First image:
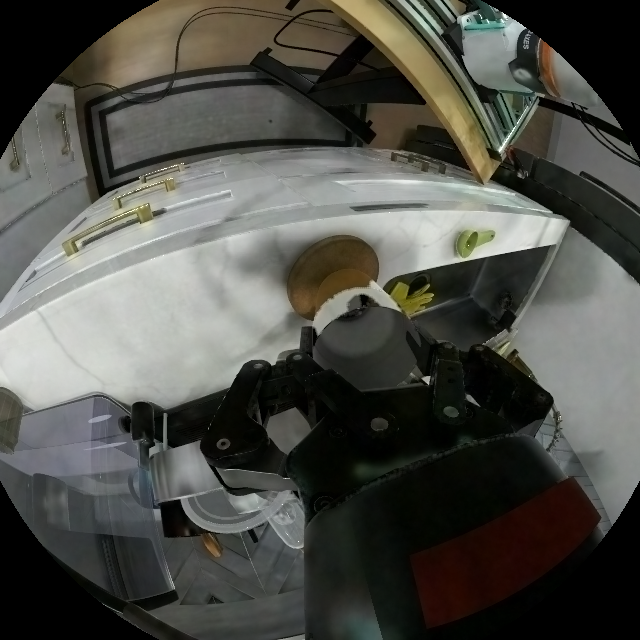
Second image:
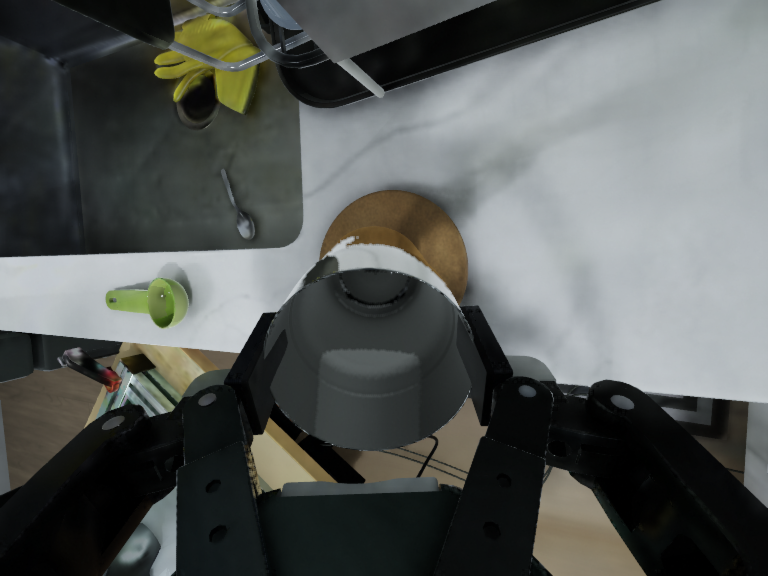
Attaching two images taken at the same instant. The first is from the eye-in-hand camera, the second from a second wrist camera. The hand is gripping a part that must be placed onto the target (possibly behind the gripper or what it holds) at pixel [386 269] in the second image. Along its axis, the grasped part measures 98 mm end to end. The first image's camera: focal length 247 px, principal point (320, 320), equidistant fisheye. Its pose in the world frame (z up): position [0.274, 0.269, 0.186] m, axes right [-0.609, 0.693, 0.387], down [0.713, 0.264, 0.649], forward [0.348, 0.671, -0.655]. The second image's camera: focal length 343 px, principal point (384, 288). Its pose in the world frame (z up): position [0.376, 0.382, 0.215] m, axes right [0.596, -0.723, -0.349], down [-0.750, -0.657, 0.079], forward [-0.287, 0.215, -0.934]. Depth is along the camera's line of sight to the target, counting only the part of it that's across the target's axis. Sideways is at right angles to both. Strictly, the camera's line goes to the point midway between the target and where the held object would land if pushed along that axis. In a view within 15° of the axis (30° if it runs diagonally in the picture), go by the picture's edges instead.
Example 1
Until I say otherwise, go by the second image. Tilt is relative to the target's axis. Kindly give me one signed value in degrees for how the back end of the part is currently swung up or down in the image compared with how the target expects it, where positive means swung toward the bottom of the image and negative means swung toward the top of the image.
+18°
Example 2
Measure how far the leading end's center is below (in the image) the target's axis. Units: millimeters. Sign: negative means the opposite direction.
0.4
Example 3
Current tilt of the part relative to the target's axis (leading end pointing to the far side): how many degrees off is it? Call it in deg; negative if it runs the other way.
19
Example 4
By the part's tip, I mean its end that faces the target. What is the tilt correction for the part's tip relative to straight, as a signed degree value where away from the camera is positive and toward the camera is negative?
-19°
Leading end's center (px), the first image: (346, 295)
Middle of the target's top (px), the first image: (337, 284)
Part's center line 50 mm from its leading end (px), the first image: (355, 320)
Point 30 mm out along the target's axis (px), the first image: (352, 302)
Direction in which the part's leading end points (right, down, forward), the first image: [-0.04, -0.47, 0.88]
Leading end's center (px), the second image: (374, 271)
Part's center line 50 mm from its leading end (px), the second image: (373, 306)
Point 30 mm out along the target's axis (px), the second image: (367, 271)
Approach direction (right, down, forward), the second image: [0.35, -0.08, 0.93]
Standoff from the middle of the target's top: 18.6 mm
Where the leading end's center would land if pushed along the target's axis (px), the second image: (385, 270)
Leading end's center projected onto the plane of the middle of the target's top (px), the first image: (337, 284)
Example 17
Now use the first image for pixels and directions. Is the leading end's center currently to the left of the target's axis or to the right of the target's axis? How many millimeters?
Right, 0.4 mm
